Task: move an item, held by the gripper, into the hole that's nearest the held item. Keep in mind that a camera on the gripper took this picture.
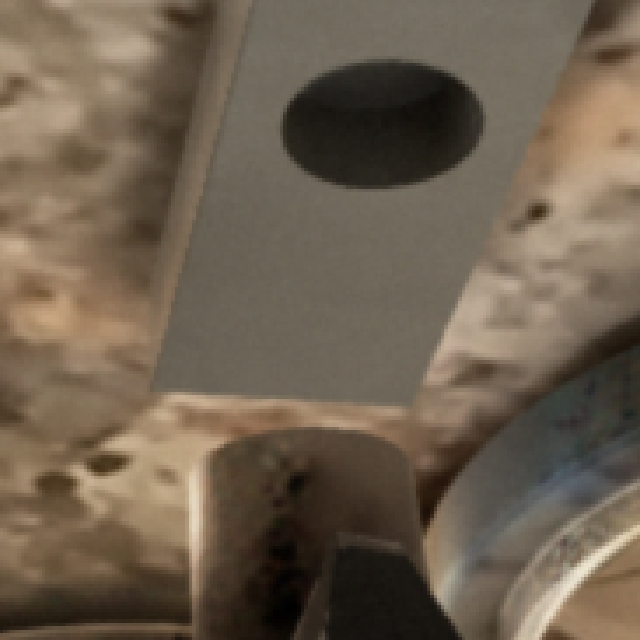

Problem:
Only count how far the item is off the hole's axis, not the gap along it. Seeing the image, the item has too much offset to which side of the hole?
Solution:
The left
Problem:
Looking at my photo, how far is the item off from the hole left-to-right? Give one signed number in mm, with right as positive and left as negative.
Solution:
-9.5 mm
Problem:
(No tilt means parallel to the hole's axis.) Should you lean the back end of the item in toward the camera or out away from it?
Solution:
toward
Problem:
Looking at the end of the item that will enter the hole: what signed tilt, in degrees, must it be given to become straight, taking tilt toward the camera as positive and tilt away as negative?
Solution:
-6°
